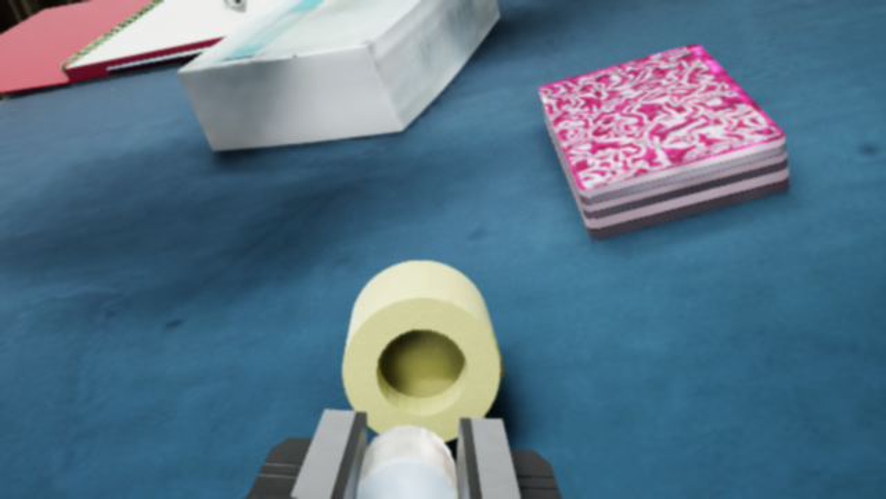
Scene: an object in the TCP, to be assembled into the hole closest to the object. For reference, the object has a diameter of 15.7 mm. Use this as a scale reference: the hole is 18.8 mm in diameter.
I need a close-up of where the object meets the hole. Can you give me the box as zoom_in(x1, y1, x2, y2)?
zoom_in(240, 219, 520, 499)
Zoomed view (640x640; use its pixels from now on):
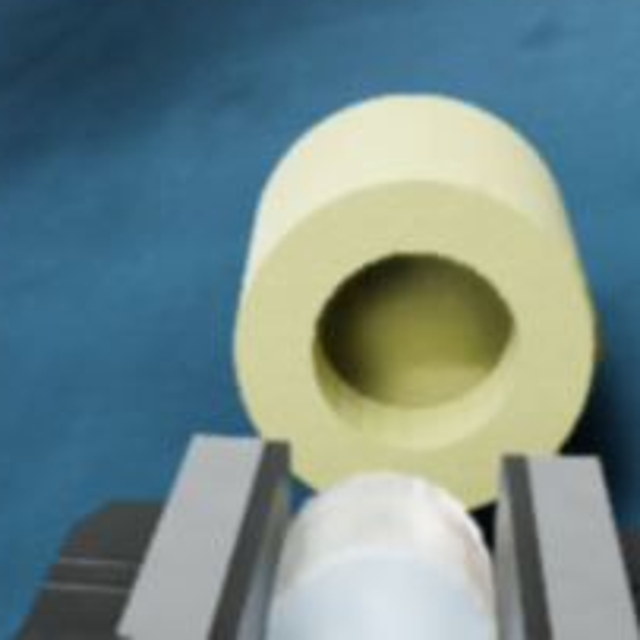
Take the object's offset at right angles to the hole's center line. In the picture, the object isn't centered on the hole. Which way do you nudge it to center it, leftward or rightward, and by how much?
Rightward, 3.1 mm
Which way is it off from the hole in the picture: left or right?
Left
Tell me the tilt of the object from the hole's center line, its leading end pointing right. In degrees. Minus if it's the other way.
+1
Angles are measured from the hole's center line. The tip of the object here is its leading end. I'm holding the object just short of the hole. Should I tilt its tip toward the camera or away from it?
Toward the camera.
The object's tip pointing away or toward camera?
away
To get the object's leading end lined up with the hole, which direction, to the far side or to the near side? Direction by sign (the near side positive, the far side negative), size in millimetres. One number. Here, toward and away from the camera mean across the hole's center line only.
+1.4
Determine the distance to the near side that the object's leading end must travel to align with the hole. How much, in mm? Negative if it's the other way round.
+1.4
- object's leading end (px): [382, 576]
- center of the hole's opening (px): [415, 352]
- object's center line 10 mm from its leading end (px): [379, 626]
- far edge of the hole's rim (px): [417, 450]
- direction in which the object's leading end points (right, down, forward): [-0.02, -0.11, 0.99]
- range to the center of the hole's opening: 20.3 cm
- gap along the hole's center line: 42.2 mm
